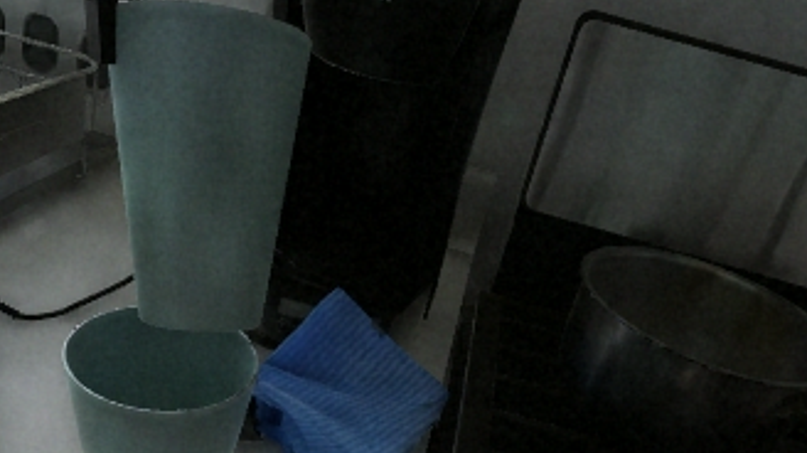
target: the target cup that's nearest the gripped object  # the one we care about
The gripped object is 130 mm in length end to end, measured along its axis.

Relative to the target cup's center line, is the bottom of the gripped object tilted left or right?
Right

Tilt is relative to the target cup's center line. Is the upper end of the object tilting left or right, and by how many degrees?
Left, 3 degrees

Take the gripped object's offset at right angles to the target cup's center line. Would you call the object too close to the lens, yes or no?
No

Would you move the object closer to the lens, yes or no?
Yes

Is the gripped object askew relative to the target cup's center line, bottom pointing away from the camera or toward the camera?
Toward

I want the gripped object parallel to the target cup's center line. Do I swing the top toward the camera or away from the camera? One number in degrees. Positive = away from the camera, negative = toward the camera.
-24
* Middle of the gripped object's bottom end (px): (201, 323)
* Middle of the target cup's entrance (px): (165, 353)
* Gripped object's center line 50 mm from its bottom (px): (204, 216)
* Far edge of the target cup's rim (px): (170, 307)
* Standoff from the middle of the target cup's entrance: 13.4 mm
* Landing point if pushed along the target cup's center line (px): (198, 346)
